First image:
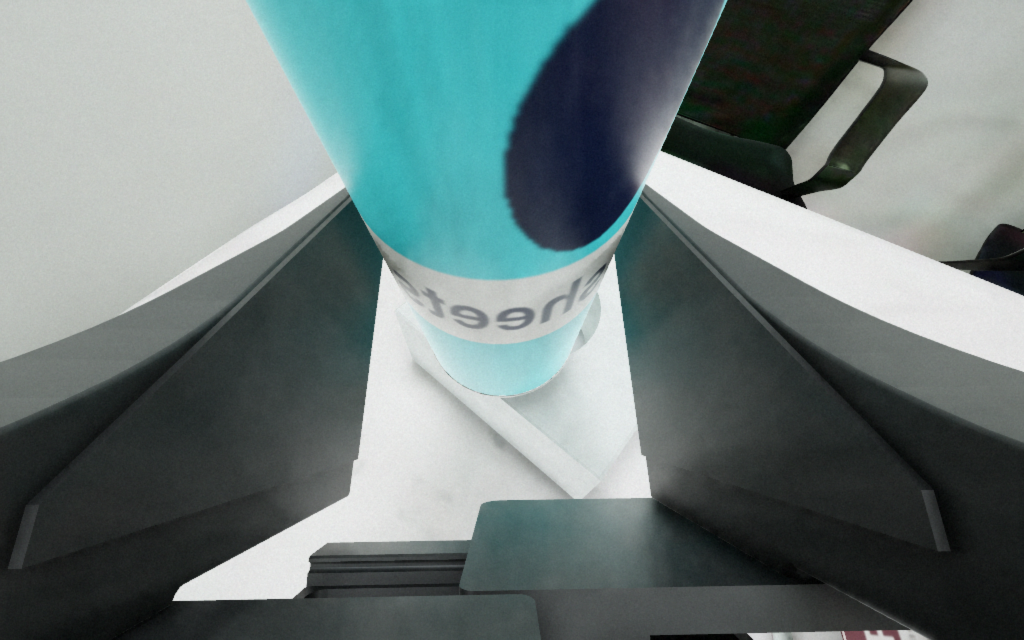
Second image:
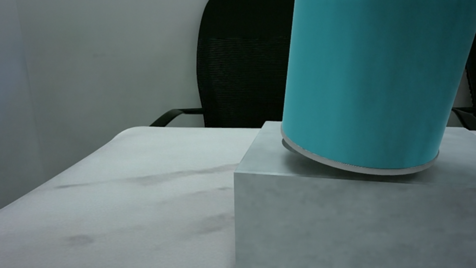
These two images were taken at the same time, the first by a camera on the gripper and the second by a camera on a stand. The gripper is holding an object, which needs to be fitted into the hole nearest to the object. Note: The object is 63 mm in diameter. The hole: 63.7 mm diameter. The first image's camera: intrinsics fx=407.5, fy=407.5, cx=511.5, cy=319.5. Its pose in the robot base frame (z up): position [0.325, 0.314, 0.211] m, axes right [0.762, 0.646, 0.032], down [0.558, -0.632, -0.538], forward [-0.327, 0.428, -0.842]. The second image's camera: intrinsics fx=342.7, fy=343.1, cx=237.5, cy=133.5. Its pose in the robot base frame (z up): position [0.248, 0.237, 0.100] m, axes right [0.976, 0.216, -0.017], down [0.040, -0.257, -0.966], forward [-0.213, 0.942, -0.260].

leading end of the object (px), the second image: (354, 136)
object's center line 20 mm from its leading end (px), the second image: (363, 91)
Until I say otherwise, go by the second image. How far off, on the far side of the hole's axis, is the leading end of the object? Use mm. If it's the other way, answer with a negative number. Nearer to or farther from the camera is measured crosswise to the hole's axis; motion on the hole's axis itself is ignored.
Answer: -25.0
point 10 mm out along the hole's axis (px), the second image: (346, 123)
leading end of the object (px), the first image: (502, 325)
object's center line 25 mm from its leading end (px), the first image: (501, 300)
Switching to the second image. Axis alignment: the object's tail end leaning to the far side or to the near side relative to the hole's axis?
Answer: near side
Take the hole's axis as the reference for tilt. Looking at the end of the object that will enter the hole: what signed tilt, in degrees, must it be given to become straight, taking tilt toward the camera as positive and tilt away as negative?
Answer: 7.7°
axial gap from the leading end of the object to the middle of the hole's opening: 10.1 mm
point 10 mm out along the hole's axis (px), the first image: (536, 289)
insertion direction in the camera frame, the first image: [-0.03, 0.54, 0.84]
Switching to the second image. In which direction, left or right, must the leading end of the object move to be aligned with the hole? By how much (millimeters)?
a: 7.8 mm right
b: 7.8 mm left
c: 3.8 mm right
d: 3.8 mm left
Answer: d
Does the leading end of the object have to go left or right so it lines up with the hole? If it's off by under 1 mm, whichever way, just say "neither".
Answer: left
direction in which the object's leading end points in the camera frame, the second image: [-0.04, 0.91, 0.41]
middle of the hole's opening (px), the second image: (345, 142)
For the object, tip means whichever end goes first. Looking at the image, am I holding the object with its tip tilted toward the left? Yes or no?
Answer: Yes
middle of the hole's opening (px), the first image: (534, 301)
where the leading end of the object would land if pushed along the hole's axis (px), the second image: (352, 159)
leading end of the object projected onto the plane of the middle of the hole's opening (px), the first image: (502, 337)
